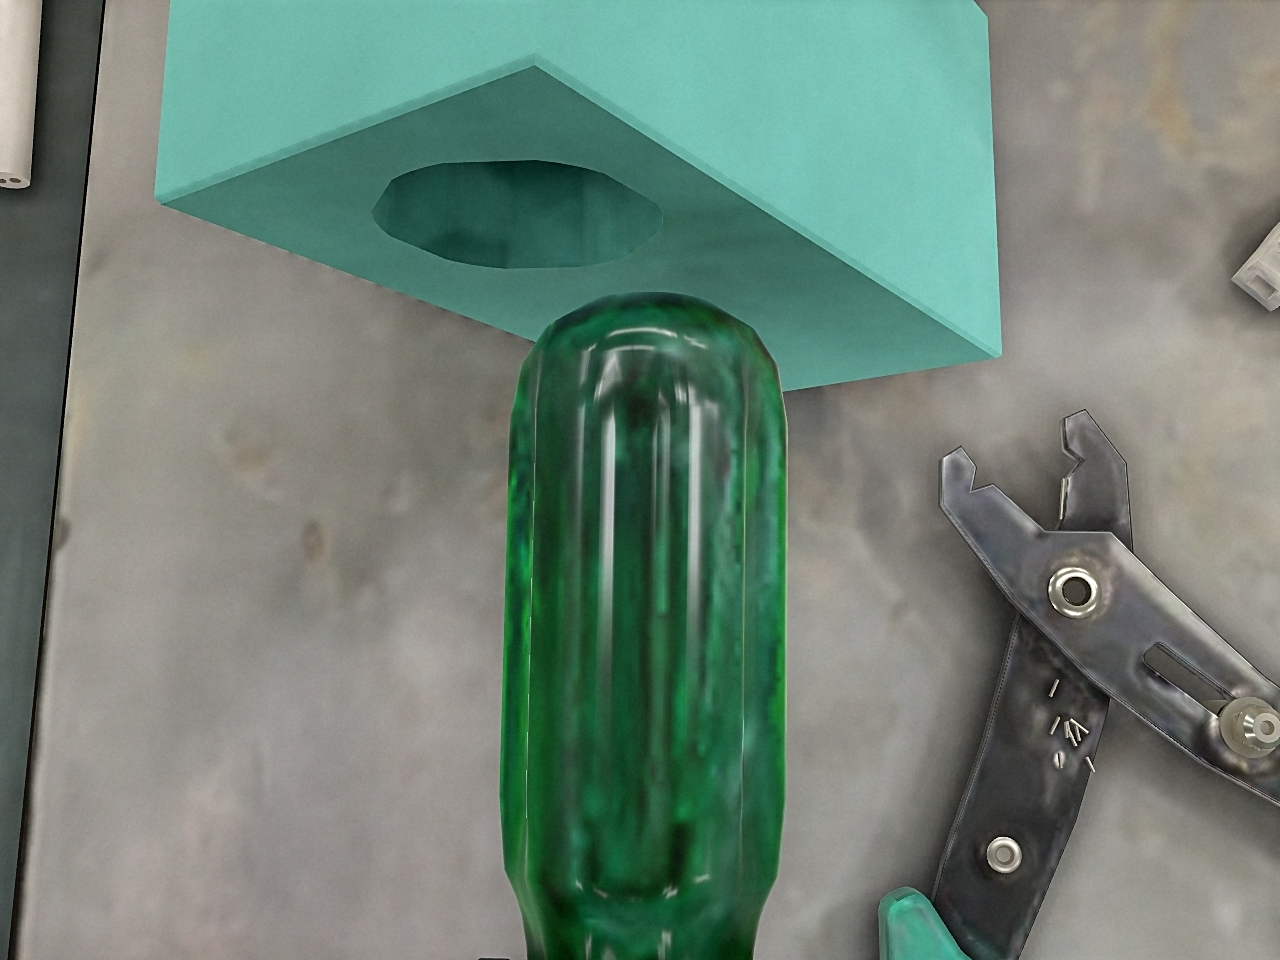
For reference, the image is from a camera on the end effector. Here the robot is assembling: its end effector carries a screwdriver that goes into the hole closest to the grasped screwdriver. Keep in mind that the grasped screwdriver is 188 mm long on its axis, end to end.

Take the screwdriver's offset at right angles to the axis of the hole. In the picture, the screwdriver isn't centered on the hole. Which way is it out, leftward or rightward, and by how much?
Rightward, 11.7 mm
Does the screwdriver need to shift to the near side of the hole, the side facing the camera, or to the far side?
near
